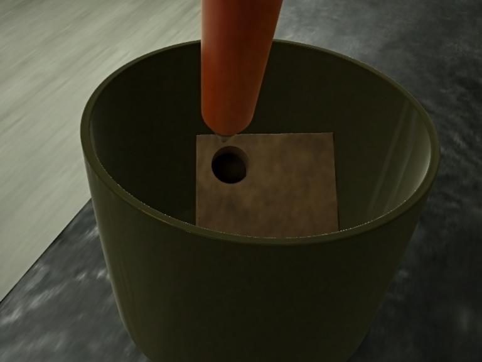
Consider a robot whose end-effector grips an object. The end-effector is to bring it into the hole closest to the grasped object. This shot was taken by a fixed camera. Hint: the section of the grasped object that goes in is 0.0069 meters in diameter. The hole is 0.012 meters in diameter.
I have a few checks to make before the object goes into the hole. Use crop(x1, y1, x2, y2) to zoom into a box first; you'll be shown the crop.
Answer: crop(170, 90, 290, 210)
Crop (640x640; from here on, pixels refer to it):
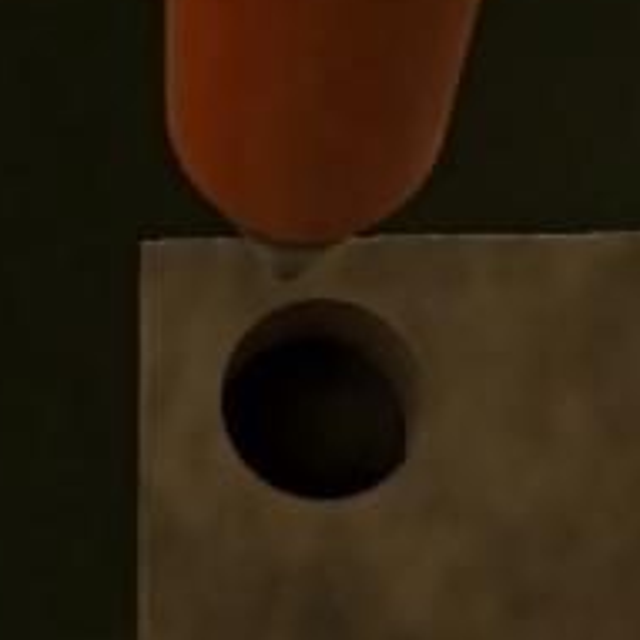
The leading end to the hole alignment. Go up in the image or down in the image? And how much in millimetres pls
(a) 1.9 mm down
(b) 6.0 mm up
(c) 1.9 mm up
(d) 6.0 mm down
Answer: a
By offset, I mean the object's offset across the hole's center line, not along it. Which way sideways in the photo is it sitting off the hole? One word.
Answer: left
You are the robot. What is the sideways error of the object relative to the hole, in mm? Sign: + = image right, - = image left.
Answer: -3.5 mm
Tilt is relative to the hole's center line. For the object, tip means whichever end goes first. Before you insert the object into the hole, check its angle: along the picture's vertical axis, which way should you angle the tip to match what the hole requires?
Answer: Up
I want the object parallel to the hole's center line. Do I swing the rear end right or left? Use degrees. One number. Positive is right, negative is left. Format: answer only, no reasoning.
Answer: +0.6
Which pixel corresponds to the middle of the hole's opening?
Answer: (323, 398)
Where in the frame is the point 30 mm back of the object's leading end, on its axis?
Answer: (315, 45)
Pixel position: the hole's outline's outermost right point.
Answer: (424, 400)
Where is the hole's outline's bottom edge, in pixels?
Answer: (322, 500)
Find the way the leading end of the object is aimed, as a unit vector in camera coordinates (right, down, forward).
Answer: [-0.07, 0.23, 0.97]
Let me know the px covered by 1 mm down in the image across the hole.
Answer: 16.7
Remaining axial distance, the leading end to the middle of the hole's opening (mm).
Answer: Can't tell exactly from nearly end-on: about 19 to 38 mm. A look from the side would settle it.
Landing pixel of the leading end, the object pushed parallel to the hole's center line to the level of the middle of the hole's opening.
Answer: (263, 366)
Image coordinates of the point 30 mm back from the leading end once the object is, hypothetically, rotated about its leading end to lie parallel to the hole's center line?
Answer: (323, 106)
